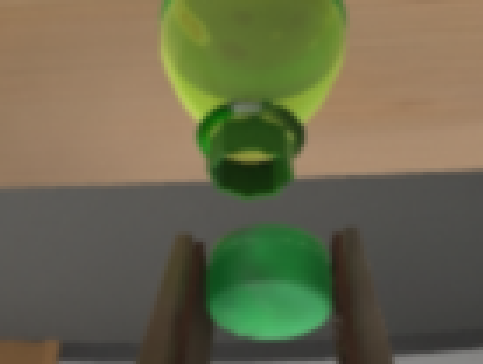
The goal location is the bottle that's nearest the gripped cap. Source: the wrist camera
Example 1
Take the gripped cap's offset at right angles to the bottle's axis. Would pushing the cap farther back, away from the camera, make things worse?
No

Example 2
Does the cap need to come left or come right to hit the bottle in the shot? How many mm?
Left, 5 mm
